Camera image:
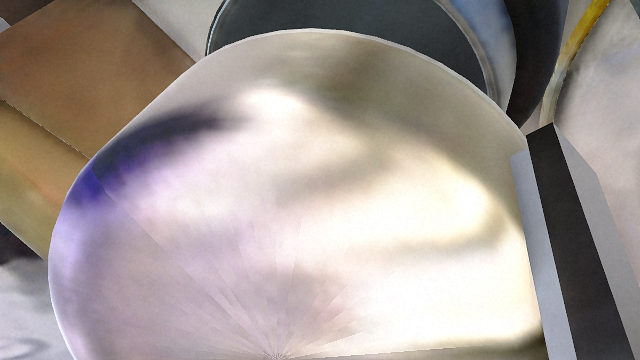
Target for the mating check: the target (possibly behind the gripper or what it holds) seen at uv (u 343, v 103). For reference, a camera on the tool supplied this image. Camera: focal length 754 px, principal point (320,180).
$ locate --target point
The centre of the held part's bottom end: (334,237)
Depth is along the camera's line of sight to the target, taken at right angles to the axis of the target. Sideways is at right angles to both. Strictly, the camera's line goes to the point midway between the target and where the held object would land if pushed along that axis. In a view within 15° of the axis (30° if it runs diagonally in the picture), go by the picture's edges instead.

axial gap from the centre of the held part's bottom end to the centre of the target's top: 33.5 mm
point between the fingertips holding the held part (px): (325,272)
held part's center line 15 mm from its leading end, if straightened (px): (301,303)
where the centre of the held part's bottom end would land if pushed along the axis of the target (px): (388,127)
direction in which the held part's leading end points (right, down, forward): [0.28, -0.51, 0.82]
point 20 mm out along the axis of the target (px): (308,160)
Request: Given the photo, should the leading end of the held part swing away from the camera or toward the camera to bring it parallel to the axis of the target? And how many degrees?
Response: 5° toward
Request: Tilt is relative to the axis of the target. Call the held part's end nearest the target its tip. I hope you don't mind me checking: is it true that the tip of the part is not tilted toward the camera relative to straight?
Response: Yes
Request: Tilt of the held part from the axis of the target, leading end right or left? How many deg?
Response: 1° left
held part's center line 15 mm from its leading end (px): (306,297)
